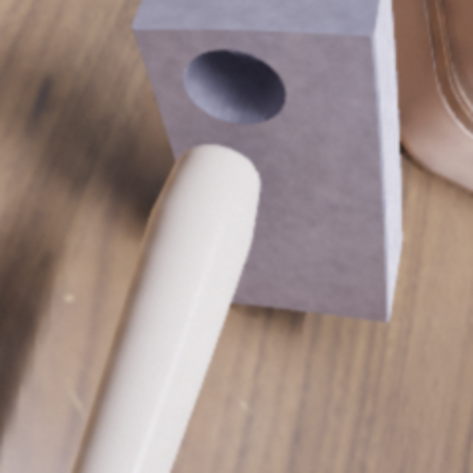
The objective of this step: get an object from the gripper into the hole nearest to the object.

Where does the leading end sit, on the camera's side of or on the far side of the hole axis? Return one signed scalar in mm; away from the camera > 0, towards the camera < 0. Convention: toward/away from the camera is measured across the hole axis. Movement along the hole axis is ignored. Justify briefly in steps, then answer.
Leading end at [222, 162], hole at [234, 88]
Gap along the axis ≈ 14.4 mm
Pushed straight in, it lands at [238, 105]
Its miss has a component of 15.8 px away from the camera
Scale that way ≈ 3.8 px/mm
Offset = 15.8 / 3.8 = 4.2 mm
So: +4.2
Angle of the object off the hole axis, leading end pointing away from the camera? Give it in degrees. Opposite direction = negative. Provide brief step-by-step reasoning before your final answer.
If it were straight, the object would be seen about 49° from end-on
It's seen about 56° from end-on
Its tail end leans 56 - 49 = 7° away from the camera, so its leading end points towards the camera
So: -7
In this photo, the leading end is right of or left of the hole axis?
Right
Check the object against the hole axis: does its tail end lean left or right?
Left
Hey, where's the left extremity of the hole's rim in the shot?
[183, 73]
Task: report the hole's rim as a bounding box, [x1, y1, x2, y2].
[183, 49, 285, 124]
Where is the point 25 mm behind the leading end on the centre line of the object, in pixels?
[182, 283]
